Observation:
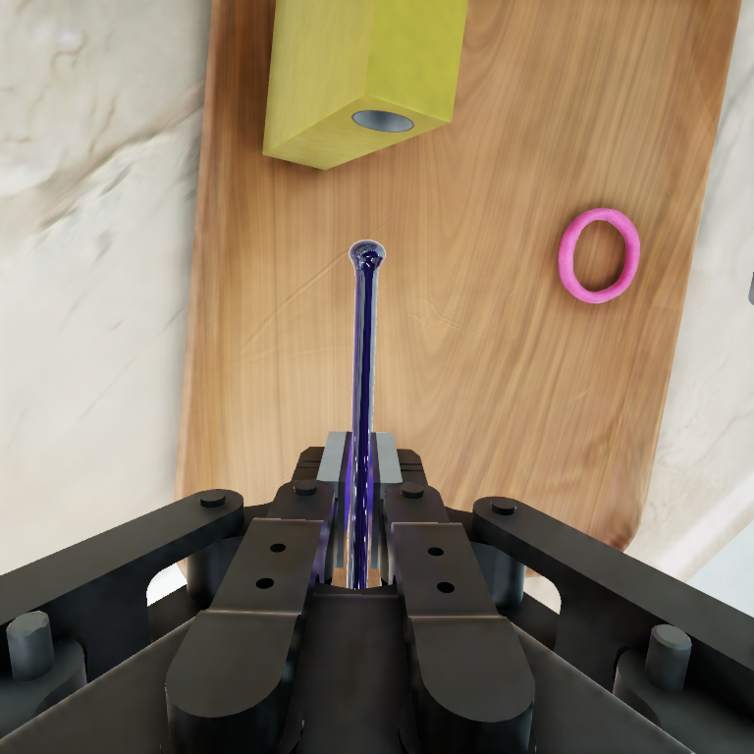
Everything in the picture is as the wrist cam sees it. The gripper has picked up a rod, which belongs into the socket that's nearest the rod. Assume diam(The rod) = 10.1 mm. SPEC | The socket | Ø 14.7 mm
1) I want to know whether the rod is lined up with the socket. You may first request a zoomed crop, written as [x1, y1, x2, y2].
[190, 0, 550, 360]
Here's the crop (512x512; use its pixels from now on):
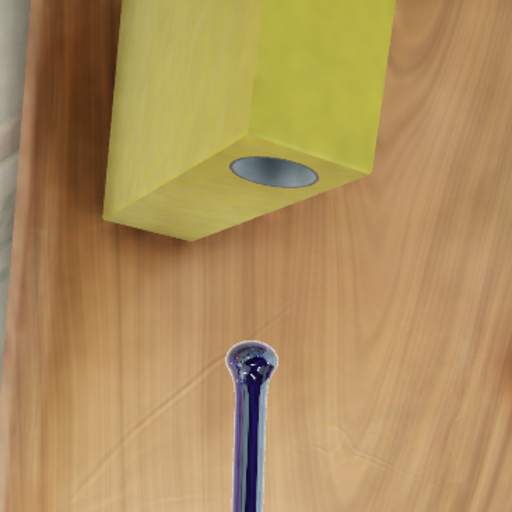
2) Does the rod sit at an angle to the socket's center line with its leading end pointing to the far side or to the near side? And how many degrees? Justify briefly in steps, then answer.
If it were straight, the rod would be seen about 84° from end-on
It's seen about 84° from end-on
Its back end leans 84 - 84 = 0°
Final answer: 0°
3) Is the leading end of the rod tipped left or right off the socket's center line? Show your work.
Leading end at (252, 340)
20 mm back along its center line: (249, 444)
If it were straight, that would be at (240, 444)
The difference has a component of 9.3 px right
At about 5.09 px/mm, that's 9.3 / 5.09 = 1.8 mm
Its back end leans asin(1.8 / 20) = 5° that way, so its leading end points left
Final answer: left
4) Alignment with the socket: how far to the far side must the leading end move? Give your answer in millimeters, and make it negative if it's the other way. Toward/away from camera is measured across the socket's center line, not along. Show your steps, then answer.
Leading end at (252, 340), socket at (274, 173)
Gap along the axis ≈ 28.3 mm
Pushed straight in, it lands at (270, 187)
Its miss has a component of 14.7 px to the far side
Scale that way ≈ 1.72 px/mm
Offset = 14.7 / 1.72 = 8.5 mm
Final answer: -8.5
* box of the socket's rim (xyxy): [233, 157, 315, 186]
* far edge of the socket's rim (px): (272, 185)
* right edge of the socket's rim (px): (315, 178)
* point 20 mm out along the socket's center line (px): (260, 289)
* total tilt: 5°
